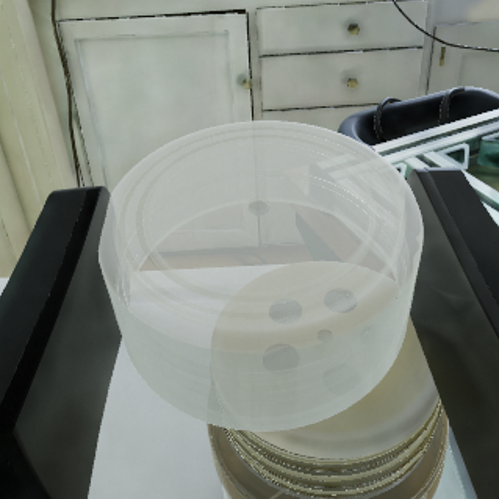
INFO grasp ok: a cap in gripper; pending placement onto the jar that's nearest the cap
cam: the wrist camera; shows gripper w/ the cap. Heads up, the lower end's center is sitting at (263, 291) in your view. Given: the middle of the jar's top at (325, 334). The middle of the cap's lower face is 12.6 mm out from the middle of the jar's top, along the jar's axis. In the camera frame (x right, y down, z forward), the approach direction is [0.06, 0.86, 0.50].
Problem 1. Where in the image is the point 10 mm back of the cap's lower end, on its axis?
(261, 246)

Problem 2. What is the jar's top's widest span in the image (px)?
236 px

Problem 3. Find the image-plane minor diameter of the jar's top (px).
184 px

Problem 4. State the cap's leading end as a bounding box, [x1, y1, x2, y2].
[121, 198, 407, 431]

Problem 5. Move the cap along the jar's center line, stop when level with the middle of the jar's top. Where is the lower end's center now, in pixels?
(267, 346)

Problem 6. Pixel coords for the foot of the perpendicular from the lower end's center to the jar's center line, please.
(325, 279)

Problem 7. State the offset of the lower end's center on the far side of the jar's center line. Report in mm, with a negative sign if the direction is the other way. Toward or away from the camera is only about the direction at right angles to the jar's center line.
-2.4

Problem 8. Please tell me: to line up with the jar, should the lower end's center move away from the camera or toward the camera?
Away

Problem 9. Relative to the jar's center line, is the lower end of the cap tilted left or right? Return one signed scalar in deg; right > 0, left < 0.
-1

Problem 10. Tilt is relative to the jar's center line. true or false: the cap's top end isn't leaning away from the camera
true

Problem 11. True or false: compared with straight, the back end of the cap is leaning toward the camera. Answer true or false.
true

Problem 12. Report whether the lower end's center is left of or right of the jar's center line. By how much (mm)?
Left, 9.8 mm

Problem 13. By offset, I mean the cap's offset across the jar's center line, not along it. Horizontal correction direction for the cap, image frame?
right
